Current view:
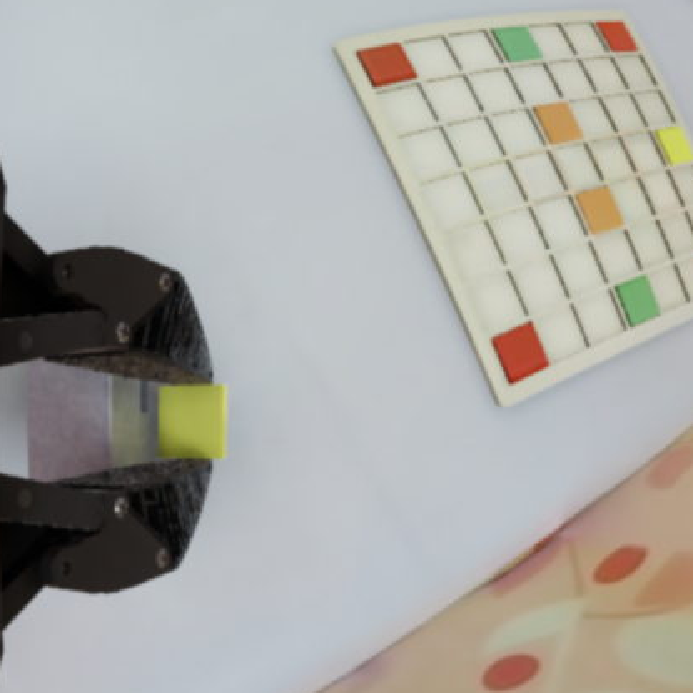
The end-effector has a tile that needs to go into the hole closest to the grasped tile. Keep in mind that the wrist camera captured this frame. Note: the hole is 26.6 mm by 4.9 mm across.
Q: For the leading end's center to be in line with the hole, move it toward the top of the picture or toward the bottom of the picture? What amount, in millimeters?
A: 16.9 mm up

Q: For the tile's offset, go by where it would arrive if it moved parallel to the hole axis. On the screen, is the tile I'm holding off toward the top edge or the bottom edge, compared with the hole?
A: bottom

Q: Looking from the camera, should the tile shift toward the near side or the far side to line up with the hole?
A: Near side

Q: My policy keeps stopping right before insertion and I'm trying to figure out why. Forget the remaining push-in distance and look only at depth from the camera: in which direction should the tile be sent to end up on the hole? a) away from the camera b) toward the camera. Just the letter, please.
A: b

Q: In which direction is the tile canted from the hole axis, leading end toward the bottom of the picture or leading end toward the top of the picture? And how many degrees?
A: 1° up
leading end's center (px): [160, 422]
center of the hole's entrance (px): [144, 375]
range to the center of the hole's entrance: 21.5 cm
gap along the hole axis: 4.0 mm
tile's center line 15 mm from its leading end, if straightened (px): [198, 421]
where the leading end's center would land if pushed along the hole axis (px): [151, 422]
